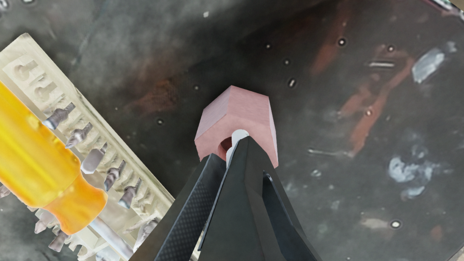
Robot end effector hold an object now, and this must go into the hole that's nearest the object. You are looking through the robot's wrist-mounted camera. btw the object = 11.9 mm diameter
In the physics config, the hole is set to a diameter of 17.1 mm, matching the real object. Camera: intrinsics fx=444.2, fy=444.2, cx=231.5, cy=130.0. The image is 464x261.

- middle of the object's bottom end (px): (240, 135)
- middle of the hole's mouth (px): (236, 153)
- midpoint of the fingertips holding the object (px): (237, 155)
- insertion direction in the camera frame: [0.06, -0.42, 0.91]
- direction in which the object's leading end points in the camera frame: [-0.03, -0.66, 0.75]
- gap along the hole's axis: 8.0 mm
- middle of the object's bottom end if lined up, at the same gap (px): (235, 162)
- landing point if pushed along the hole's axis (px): (241, 127)

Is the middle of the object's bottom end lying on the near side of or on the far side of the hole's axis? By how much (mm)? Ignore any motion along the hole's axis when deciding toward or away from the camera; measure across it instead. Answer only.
near side, 12.8 mm

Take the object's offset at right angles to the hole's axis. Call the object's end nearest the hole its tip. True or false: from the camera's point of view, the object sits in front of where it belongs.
True

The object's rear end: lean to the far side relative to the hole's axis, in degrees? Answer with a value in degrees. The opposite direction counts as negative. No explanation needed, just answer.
16

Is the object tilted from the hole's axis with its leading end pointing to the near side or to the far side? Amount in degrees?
near side, 16 degrees
